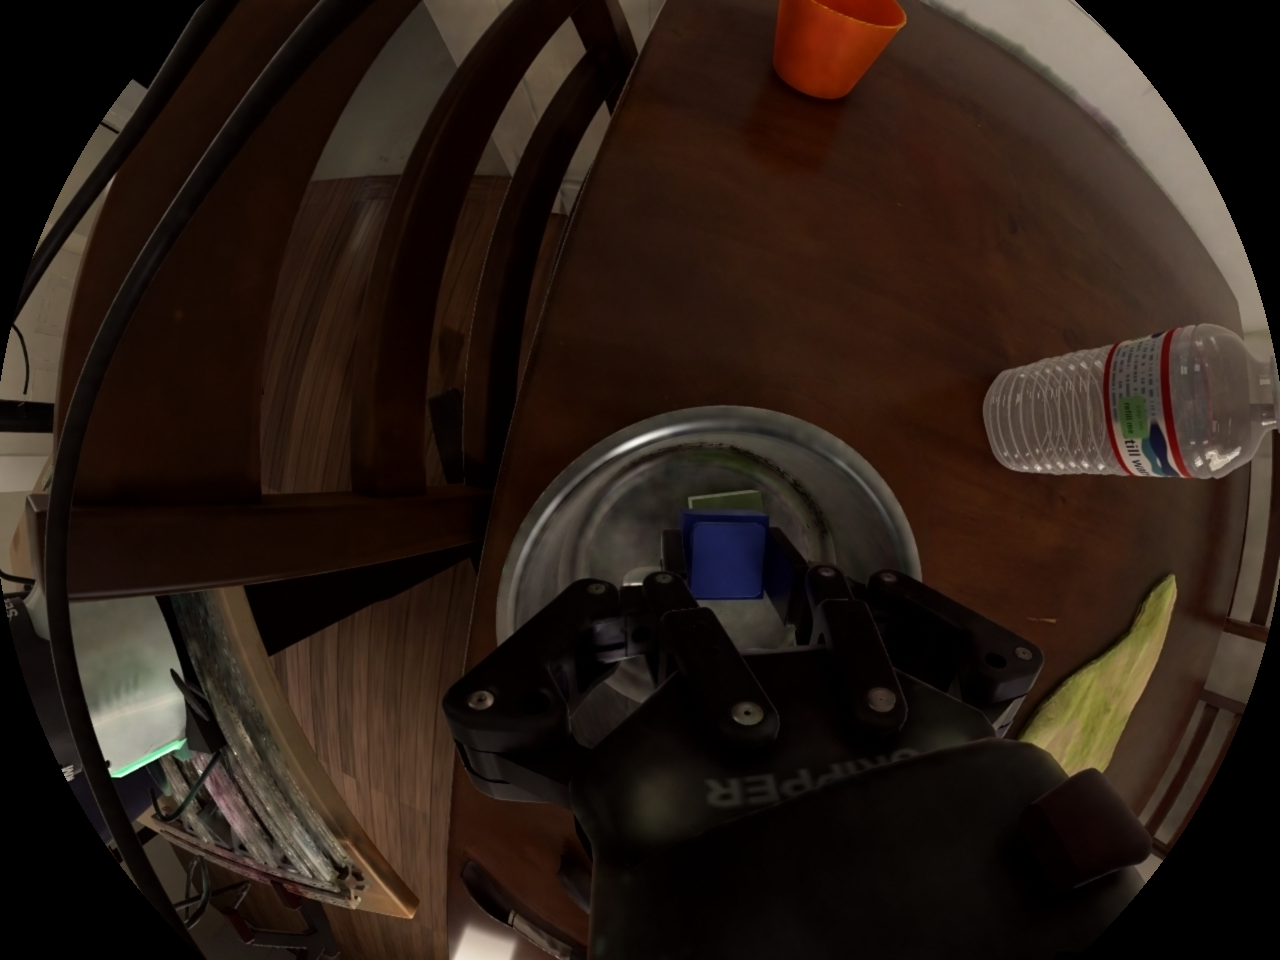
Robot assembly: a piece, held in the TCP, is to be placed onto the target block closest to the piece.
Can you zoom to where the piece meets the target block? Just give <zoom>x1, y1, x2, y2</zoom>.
<zoom>580, 440, 780, 640</zoom>
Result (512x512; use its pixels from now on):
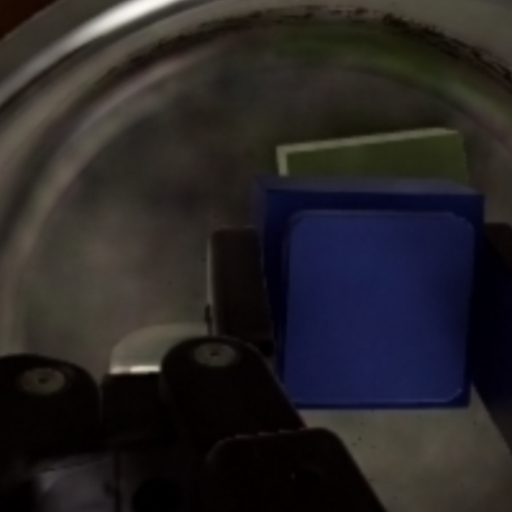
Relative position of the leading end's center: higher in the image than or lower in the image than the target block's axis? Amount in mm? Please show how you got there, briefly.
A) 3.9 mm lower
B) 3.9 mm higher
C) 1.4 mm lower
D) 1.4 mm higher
Leading end at (347,276), target block at (384,233)
Gap along the axis ≈ 19.4 mm
Pushed straight on, it lands at (331,256)
Its miss has a component of 22.3 px down in the image
Scale that way ≈ 5.69 px/mm
Offset = 22.3 / 5.69 = 3.9 mm
=> A
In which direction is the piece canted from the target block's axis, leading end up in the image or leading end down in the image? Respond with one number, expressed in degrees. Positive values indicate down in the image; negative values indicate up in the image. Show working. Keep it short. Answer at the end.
Leading end at (347,276)
20 mm back along its center line: (374,304)
If it were straight, that would be at (368,303)
The difference has a component of 1.1 px down in the image
At about 6.99 px/mm, that's 1.1 / 6.99 = 0.2 mm
Its rear end leans asin(0.2 / 20) = 1° that way, so its leading end points up in the image
=> -1
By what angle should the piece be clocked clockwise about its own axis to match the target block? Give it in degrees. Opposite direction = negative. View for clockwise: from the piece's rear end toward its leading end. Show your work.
Across its leading end, its midline runs from (341,373) to (353,176)
Matched to the target block, that would run from (355,372) to (338,177)
So it's rolled about 8° clockwise
=> -8
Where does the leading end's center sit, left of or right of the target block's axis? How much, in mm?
Left, 9.2 mm
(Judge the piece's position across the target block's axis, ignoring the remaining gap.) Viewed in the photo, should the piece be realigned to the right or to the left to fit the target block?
Right
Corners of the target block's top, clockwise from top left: (284,152), (464,131), (478,310), (302,333)
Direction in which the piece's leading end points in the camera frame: [-0.02, -0.04, 1.00]
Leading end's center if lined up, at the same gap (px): (406,251)
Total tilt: 2 degrees
